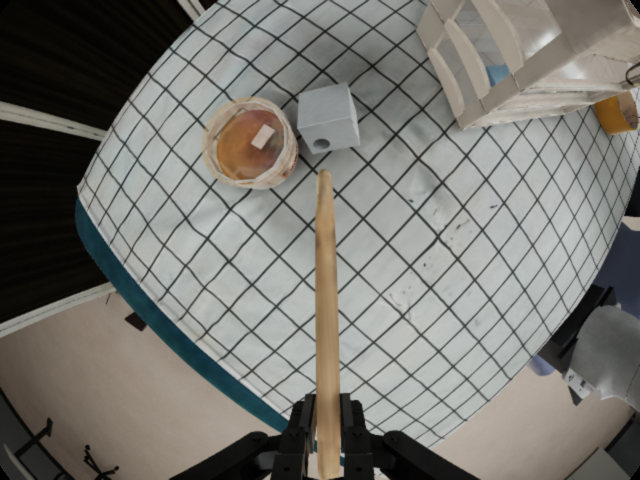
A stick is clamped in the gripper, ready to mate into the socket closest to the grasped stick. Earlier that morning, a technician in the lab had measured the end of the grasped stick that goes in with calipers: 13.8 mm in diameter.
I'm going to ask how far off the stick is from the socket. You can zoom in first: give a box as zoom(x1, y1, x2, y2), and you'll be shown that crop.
zoom(250, 110, 370, 230)
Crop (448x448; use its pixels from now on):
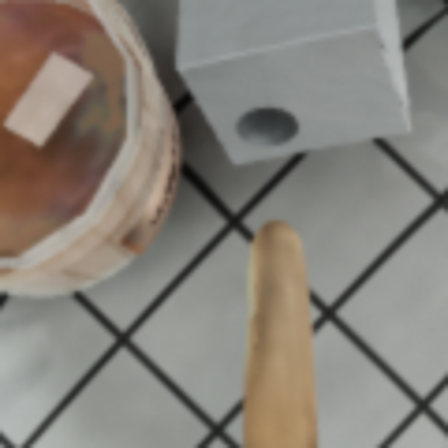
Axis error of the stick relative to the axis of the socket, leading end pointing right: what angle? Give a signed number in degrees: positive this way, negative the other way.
0
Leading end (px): (276, 228)
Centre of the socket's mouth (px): (267, 127)
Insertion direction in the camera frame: [-0.01, -0.95, 0.32]
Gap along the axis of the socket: 29.3 mm
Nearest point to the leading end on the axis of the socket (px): (269, 230)
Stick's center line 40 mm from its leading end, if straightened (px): (279, 394)
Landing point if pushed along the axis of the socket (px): (273, 125)
